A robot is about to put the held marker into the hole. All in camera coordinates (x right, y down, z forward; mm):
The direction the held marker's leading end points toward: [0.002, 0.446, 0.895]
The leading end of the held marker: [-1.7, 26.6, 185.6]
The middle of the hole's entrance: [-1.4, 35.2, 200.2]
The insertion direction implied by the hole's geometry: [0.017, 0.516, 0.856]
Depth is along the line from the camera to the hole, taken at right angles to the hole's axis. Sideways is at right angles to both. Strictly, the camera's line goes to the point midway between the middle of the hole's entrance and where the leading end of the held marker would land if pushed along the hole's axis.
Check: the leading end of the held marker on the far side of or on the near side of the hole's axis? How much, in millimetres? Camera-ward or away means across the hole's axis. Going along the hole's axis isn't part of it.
0.2 mm to the near side
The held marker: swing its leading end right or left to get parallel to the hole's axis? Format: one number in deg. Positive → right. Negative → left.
1
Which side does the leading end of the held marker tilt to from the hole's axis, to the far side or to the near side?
Far side
